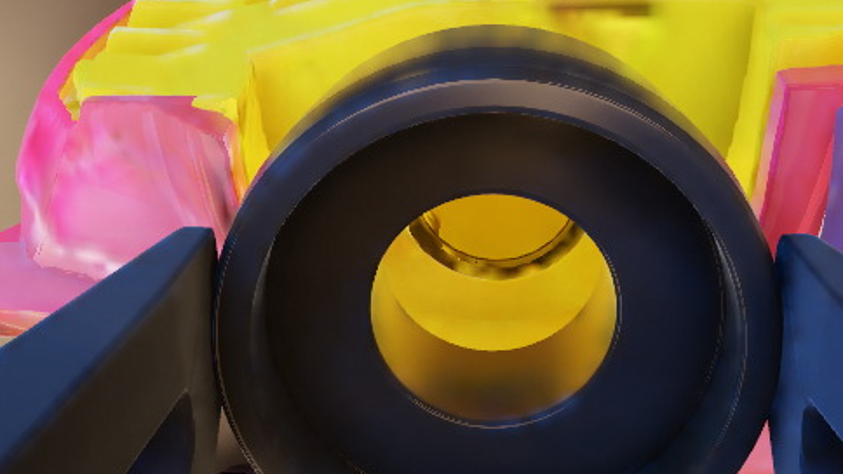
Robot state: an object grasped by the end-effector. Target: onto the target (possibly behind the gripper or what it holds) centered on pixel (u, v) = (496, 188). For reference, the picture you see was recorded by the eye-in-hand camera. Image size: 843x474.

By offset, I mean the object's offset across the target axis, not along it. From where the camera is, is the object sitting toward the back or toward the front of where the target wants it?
back

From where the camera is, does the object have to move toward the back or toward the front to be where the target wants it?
front

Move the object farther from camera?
No

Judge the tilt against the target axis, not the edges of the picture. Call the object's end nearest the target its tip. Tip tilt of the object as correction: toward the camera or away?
As correction, the tip should be tilted 2° toward the camera.

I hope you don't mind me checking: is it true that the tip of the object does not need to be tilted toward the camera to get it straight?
No
